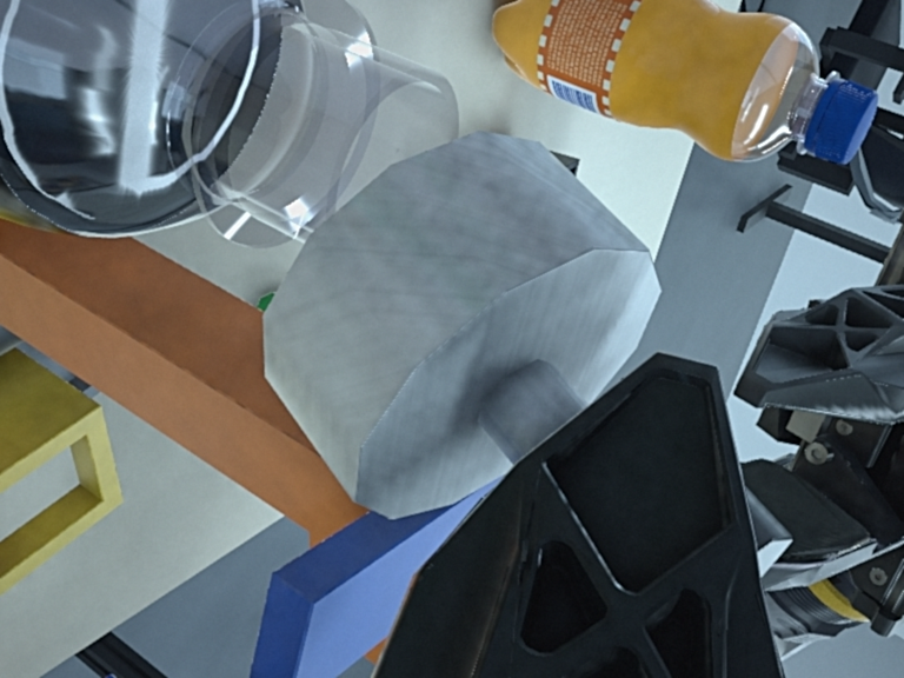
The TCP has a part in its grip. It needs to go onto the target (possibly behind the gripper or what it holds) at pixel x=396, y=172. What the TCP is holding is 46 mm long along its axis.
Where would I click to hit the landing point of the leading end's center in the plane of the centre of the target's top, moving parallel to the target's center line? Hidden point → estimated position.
(344, 239)
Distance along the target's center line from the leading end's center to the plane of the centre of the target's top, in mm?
10.4 mm
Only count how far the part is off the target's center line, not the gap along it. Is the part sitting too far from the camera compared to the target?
No
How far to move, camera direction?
4.2 mm away from the camera.
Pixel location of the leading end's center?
(416, 276)
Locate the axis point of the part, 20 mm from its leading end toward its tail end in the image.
(527, 406)
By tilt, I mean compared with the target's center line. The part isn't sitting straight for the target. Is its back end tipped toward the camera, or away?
Toward
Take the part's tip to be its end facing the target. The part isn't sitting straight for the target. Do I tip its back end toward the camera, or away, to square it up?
Away
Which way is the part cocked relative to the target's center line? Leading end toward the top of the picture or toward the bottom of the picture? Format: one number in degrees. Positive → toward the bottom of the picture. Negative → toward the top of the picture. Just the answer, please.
-19
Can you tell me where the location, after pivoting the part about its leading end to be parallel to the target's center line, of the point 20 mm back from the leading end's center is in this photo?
(571, 355)
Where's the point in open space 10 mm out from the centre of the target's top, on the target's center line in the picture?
(466, 204)
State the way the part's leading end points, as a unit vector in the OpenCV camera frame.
[-0.58, -0.69, 0.44]
